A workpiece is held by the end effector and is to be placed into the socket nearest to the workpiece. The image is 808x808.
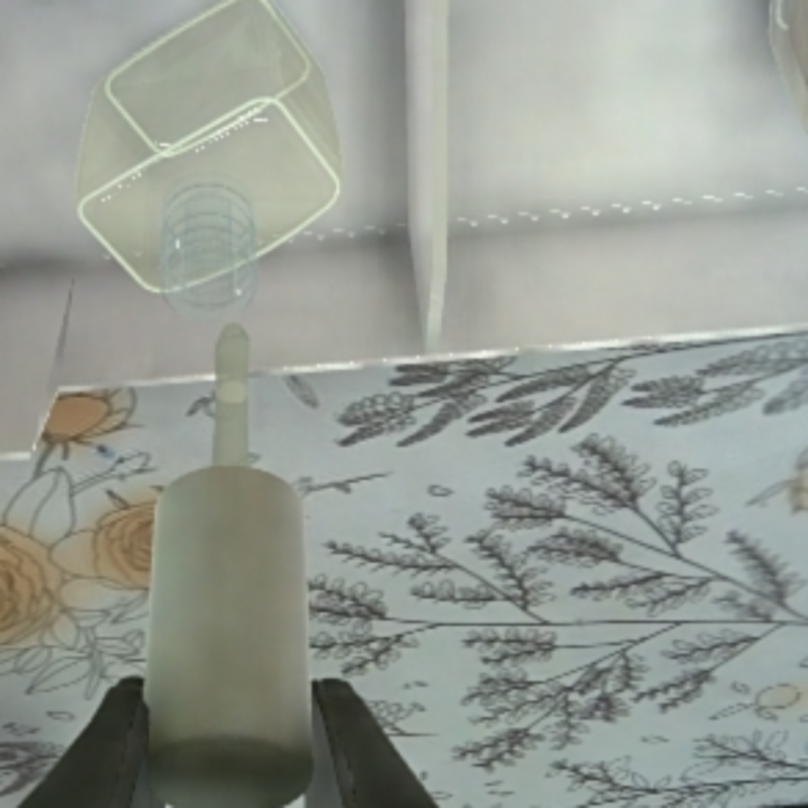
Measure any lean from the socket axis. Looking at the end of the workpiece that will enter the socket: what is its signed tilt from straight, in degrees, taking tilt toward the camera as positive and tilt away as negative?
3°
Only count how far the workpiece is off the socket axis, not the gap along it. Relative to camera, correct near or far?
Near
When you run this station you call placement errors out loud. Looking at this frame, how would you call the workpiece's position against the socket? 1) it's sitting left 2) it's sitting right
2
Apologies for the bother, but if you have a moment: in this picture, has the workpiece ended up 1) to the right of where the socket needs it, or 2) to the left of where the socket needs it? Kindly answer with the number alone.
1
